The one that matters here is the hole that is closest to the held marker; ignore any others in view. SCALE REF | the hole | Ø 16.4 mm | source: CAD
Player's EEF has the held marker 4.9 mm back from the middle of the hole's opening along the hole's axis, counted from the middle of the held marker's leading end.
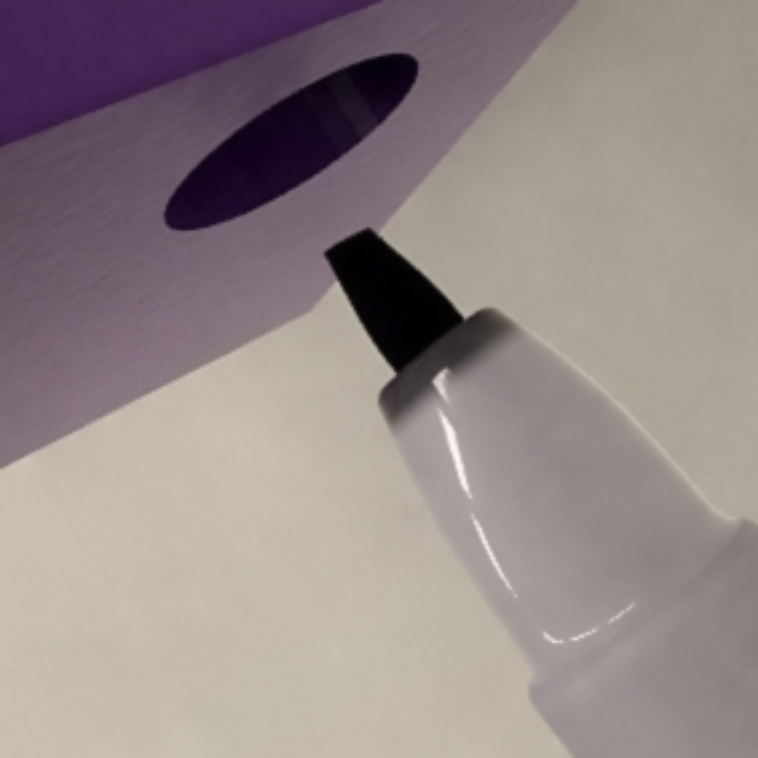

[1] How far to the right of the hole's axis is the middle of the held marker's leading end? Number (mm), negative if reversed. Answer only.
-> -0.4
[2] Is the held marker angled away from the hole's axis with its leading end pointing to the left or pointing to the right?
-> Left
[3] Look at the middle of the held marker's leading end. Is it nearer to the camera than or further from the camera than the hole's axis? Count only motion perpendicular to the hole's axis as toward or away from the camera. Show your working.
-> Leading end at (339, 232), hole at (293, 145)
Gap along the axis ≈ 4.9 mm
Pushed straight in, it lands at (293, 160)
Its miss has a component of 11.8 px further from the camera
Scale that way ≈ 4.78 px/mm
Offset = 11.8 / 4.78 = 2.5 mm
Answer: Further
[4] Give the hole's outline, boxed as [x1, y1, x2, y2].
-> [164, 53, 418, 231]
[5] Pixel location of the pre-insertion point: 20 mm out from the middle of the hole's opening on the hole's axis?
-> (489, 452)
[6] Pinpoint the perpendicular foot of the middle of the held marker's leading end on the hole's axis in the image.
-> (340, 220)
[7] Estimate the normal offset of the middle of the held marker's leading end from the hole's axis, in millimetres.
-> 2.5 mm
